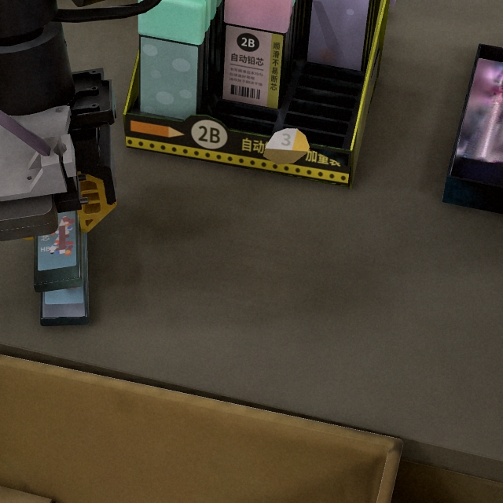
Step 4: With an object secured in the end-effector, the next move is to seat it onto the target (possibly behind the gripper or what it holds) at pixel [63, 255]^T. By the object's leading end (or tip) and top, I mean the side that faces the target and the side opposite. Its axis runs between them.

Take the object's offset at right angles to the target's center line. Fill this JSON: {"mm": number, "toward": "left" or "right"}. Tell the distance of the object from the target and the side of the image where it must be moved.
{"mm": 2.4, "toward": "right"}
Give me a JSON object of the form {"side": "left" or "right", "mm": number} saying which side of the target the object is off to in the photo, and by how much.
{"side": "left", "mm": 2.4}
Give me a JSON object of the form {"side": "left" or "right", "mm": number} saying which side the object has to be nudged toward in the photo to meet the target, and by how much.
{"side": "right", "mm": 2.4}
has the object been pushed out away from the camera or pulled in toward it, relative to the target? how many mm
pushed out away from the camera, 3.1 mm
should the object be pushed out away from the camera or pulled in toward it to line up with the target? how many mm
pulled in toward the camera, 3.1 mm
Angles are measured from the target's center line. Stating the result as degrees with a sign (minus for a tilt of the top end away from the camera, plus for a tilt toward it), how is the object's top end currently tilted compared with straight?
-5°
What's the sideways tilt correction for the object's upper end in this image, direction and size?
Right, 8°
